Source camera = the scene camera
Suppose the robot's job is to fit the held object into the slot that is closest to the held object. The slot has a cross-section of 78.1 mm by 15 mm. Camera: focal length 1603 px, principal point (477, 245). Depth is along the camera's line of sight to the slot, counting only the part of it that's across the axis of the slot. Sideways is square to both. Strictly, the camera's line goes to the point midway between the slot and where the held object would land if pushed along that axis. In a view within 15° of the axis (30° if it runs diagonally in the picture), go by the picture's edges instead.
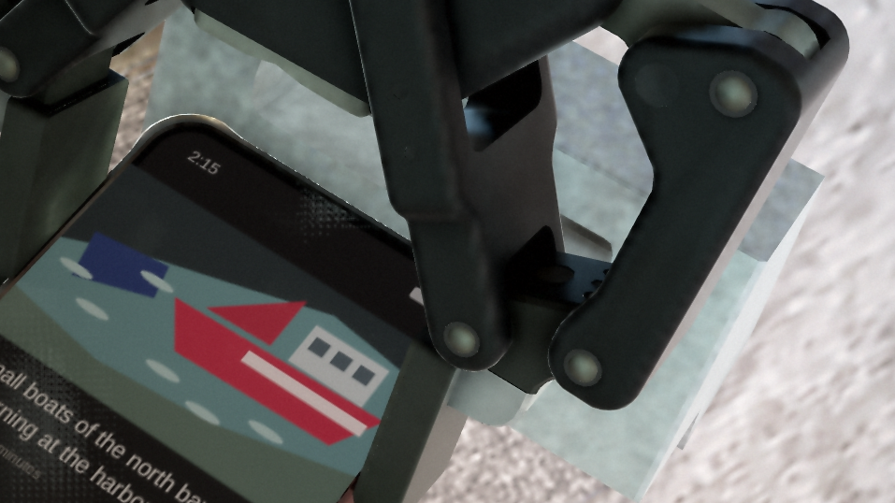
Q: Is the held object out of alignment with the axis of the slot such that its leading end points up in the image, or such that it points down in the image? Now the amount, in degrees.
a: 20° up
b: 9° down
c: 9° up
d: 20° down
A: c
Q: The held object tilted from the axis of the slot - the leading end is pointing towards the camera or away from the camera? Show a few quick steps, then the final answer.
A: If it were straight, the held object would be seen about 41° from end-on
It's seen about 64° from end-on
Its back end leans 64 - 41 = 23° away from the camera, so its leading end points towards the camera
Final answer: Towards
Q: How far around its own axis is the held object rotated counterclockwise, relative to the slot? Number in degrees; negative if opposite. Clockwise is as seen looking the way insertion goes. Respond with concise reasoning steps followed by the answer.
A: Across its leading end, its midline runs from (206, 119) to (484, 288)
Matched to the slot, that would run from (206, 120) to (484, 288)
So it's rolled about 1° clockwise
Final answer: -1
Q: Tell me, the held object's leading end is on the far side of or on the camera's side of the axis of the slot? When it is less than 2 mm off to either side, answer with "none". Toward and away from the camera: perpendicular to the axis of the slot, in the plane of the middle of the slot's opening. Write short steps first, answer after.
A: Leading end at (342, 202), slot at (425, 175)
Gap along the axis ≈ 16.8 mm
Pushed straight in, it lands at (387, 165)
Its miss has a component of 22.5 px away from the camera
Scale that way ≈ 4.15 px/mm
Offset = 22.5 / 4.15 = 5.4 mm
Final answer: Far side
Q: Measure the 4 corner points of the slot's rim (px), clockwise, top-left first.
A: (263, 45), (619, 247), (591, 308), (246, 109)
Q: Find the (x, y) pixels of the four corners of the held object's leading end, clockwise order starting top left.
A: (205, 104), (486, 275), (481, 302), (208, 134)
